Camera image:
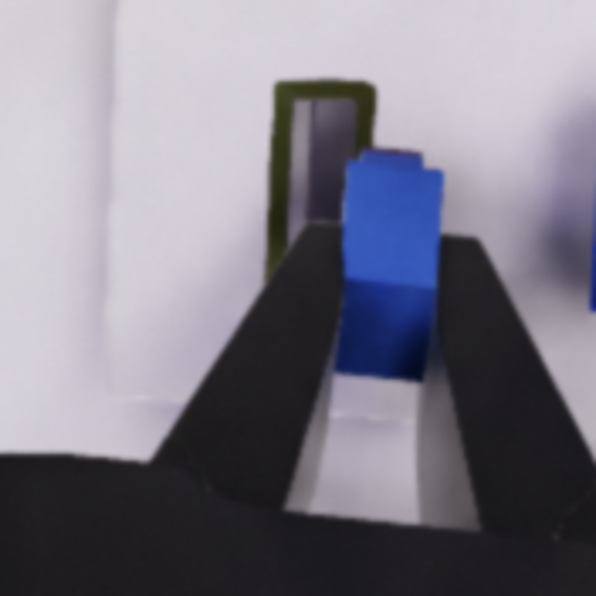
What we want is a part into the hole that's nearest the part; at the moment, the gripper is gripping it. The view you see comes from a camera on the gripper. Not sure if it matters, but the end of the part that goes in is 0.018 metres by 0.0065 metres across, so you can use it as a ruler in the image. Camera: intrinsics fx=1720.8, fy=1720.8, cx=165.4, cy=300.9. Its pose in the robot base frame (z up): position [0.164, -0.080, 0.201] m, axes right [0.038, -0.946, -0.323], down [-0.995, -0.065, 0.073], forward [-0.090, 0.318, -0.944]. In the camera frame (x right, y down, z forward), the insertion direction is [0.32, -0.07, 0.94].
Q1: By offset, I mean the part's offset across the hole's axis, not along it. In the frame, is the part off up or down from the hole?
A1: down
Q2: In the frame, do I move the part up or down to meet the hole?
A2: up
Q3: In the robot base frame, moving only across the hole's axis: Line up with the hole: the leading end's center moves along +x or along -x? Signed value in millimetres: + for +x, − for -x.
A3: 4
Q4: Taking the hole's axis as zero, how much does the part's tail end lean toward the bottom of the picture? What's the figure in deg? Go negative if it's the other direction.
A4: 19
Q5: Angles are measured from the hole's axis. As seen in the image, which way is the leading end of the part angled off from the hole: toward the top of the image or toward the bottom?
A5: top
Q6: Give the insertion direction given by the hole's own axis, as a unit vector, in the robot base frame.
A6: [0.00, 0.00, -1.00]
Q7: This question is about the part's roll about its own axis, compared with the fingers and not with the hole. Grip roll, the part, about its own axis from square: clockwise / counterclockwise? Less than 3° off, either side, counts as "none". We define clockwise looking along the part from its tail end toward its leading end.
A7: none
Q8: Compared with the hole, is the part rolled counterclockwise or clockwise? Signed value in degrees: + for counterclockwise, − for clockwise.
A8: -5
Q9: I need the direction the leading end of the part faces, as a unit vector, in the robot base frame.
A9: [0.31, 0.21, -0.93]
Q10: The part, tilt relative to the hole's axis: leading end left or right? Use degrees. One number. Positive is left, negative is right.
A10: 11
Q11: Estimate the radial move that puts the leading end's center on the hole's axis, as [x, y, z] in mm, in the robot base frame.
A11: [4.0, 8.0, 0.0]
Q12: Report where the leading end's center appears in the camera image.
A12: (383, 228)
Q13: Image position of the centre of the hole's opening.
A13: (320, 187)
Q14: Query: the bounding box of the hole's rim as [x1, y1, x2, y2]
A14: [283, 97, 358, 277]
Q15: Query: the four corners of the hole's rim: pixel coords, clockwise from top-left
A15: (291, 97), (358, 99), (350, 277), (283, 273)
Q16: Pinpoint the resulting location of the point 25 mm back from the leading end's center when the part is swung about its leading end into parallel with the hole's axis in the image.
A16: (328, 237)
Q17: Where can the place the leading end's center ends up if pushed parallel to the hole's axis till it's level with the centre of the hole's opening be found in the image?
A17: (390, 227)
